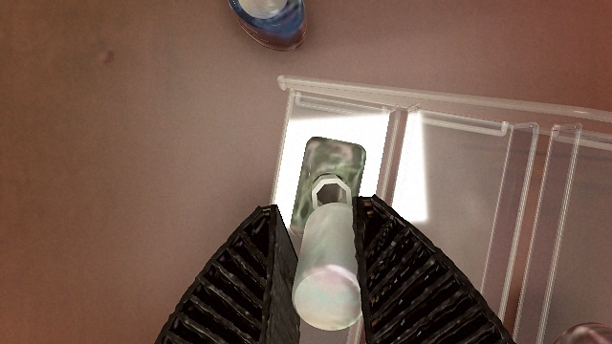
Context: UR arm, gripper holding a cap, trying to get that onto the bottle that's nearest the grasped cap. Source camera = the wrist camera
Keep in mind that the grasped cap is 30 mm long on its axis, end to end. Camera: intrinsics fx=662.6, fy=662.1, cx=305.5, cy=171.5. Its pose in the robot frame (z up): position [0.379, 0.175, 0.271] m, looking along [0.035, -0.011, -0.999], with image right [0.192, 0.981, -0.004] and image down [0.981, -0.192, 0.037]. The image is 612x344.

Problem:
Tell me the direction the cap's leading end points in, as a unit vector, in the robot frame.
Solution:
[-0.33, 0.16, -0.93]

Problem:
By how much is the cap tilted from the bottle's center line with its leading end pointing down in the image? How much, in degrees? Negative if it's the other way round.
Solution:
-21

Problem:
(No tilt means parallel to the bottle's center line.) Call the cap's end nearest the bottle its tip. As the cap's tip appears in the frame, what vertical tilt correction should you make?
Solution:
Tip tilted down

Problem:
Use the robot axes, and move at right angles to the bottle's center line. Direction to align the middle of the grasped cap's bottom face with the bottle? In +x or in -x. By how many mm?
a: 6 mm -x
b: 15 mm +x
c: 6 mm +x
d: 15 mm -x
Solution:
a

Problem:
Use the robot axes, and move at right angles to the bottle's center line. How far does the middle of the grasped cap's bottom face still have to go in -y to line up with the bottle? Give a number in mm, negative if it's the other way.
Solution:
-1

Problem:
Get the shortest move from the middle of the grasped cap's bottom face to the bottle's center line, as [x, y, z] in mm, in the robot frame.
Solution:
[-6.0, 0.8, 0.0]

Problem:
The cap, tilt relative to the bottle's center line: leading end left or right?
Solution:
Right

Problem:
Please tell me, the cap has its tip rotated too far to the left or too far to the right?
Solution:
Too far to the right.

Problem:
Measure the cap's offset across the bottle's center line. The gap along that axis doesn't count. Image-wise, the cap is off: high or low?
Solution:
Low

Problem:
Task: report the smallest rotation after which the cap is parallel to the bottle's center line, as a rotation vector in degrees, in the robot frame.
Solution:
[-10, -20, 0]

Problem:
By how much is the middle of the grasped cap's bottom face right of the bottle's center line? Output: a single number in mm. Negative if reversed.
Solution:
0
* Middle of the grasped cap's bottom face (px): (337, 232)
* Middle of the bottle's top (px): (331, 198)
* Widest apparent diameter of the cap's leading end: 66 px
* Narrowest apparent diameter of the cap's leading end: 57 px
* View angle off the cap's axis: 28°
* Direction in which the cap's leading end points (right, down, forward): [0.10, -0.39, 0.91]

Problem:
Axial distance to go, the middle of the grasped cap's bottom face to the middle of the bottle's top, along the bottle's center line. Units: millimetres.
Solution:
Hard to tell from nearly end-on: roughly 23 to 43 mm. A look from the side would help.
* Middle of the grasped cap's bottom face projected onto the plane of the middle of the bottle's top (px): (332, 218)
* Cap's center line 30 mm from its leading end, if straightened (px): (343, 251)
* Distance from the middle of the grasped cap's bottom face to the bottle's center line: 6 mm
